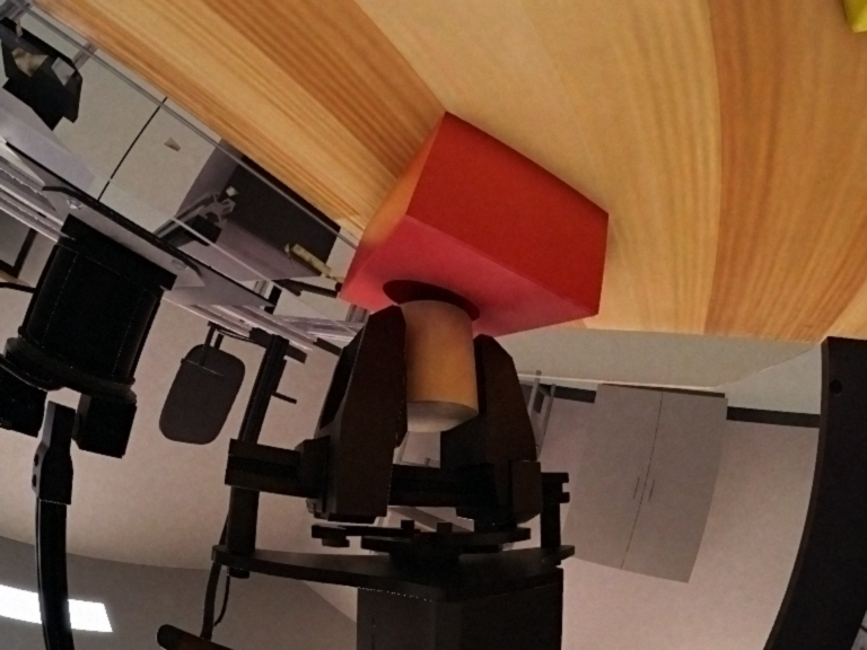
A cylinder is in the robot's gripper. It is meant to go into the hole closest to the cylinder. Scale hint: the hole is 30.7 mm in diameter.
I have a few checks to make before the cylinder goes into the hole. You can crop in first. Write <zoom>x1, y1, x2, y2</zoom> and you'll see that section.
<zoom>300, 250, 540, 490</zoom>
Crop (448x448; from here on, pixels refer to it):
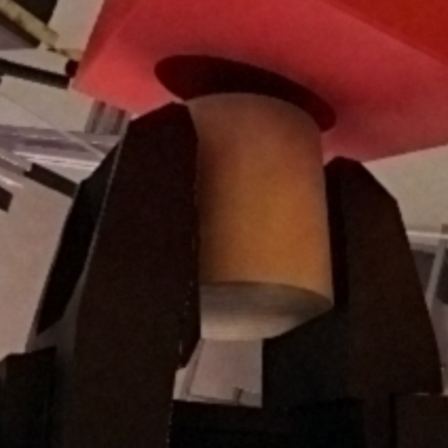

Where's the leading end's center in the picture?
(234, 140)

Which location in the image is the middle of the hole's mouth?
(244, 98)

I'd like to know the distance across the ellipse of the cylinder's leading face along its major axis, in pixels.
173 px

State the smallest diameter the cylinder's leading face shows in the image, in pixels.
90 px

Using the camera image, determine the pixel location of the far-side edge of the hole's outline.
(236, 123)

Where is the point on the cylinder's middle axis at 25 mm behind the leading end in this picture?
(236, 286)

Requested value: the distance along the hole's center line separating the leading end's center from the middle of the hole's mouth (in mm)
6.7 mm

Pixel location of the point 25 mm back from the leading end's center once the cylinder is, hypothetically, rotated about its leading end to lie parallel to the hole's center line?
(190, 288)

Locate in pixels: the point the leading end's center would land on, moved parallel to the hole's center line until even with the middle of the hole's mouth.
(245, 102)

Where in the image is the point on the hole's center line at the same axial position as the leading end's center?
(232, 136)

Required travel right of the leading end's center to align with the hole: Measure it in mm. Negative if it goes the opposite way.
-0.5

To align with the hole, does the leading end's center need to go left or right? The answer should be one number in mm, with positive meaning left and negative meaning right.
0.5

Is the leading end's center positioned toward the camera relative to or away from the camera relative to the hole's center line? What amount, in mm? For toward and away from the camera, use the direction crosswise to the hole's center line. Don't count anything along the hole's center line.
away, 2.1 mm

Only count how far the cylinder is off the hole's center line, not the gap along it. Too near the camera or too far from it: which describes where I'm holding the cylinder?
Too far from it.

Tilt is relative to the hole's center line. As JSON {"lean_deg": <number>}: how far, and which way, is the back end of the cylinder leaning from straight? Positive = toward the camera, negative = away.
{"lean_deg": 18}

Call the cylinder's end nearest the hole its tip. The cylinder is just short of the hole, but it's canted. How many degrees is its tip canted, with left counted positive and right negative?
+15°

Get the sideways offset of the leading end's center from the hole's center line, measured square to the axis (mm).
2.2 mm
